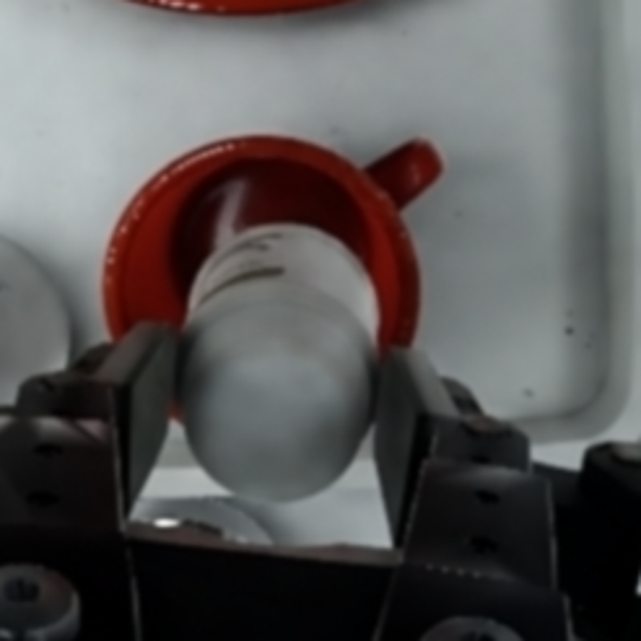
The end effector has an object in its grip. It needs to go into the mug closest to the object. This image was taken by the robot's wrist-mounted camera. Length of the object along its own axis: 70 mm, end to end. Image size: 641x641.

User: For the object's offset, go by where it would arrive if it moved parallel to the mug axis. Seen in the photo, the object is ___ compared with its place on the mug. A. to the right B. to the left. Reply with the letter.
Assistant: A
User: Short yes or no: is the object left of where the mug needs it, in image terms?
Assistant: No
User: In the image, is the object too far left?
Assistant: No
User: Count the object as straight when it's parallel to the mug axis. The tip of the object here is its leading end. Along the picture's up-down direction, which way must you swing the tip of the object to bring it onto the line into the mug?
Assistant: Downward
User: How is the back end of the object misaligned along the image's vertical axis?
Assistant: Tilted down
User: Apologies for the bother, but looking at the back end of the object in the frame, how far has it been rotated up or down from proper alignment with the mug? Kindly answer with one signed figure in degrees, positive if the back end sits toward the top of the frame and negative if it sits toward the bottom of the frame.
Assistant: -2°
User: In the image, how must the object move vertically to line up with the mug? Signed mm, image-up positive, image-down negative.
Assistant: -3 mm
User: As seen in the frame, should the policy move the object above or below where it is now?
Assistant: Below
